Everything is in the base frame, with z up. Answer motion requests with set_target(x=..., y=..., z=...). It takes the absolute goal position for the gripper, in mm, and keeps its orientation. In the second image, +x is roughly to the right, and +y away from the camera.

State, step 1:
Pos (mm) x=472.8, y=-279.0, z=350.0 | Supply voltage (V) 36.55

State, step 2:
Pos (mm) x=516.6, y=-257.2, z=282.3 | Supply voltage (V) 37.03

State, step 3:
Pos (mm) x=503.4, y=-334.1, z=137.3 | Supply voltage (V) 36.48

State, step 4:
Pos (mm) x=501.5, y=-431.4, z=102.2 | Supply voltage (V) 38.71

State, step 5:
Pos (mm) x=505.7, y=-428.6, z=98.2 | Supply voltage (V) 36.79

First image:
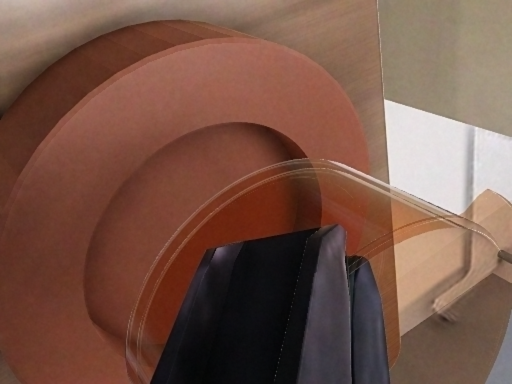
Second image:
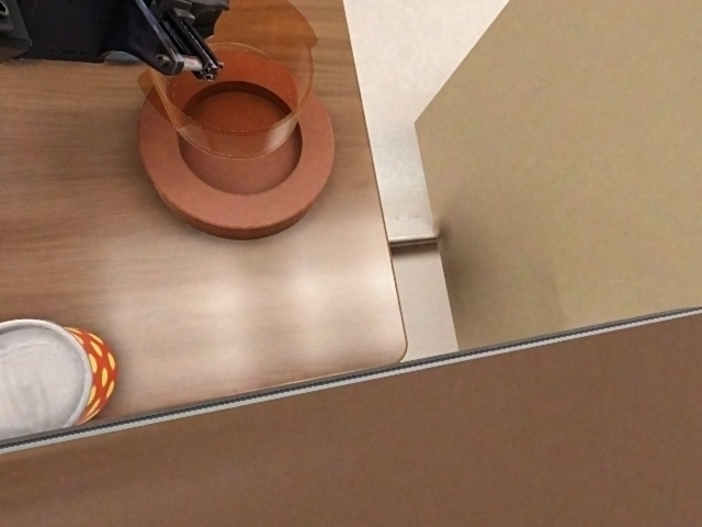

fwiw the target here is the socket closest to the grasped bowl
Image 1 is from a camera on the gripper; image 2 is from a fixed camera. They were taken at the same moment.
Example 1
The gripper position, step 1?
x=472.8, y=-279.0, z=350.0
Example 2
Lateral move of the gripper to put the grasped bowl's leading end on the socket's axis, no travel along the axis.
set_target(x=509.8, y=-435.1, z=98.2)
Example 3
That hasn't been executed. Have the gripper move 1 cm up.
set_target(x=505.7, y=-428.6, z=108.2)
